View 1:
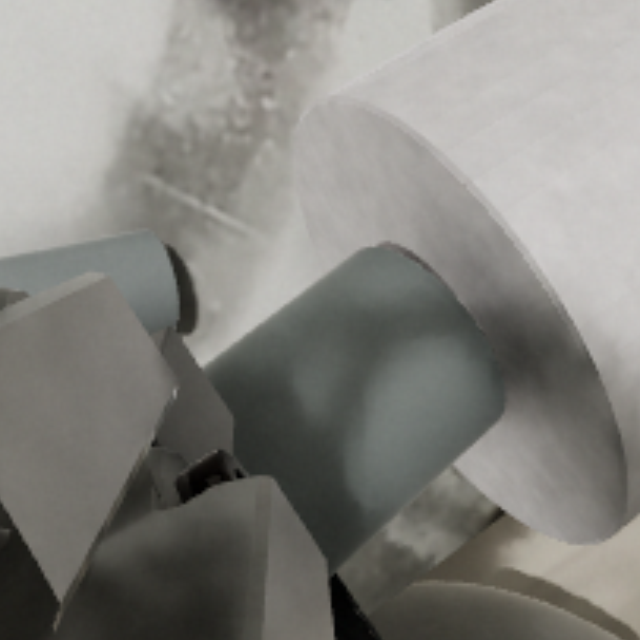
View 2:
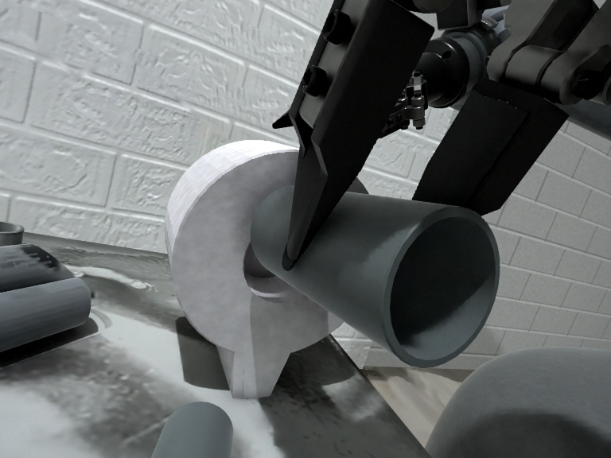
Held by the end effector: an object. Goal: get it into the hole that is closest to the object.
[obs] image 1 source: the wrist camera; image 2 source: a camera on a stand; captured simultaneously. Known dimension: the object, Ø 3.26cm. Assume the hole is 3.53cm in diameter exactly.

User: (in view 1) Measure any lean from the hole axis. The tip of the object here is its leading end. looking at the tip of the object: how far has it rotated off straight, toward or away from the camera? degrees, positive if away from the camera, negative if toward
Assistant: +6°
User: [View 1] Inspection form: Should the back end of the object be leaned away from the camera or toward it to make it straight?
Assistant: The back end should be leaned 6° away from the camera.
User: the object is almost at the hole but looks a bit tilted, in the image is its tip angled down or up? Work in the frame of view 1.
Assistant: its tip is angled up.
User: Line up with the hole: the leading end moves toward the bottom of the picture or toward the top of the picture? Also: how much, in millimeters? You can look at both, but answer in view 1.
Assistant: 0.4 mm down
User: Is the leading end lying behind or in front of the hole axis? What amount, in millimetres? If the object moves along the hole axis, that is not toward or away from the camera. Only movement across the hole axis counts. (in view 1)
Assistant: 14.4 mm in front
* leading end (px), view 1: (423, 338)
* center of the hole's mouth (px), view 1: (433, 334)
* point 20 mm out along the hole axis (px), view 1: (336, 399)
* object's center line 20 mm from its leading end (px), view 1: (324, 421)
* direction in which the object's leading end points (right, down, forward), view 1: [0.73, -0.58, 0.37]
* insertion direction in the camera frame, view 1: [0.81, -0.53, 0.26]
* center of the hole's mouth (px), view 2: (288, 261)
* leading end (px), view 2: (293, 231)
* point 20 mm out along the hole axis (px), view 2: (308, 282)
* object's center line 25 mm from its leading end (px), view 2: (330, 245)
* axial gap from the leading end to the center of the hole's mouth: 7.0 mm
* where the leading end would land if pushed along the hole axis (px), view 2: (286, 225)
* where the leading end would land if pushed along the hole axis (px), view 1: (459, 314)
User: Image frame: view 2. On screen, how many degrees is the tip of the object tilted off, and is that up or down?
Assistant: 6°, down
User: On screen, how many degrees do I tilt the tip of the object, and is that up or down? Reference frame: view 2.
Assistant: 6°, up
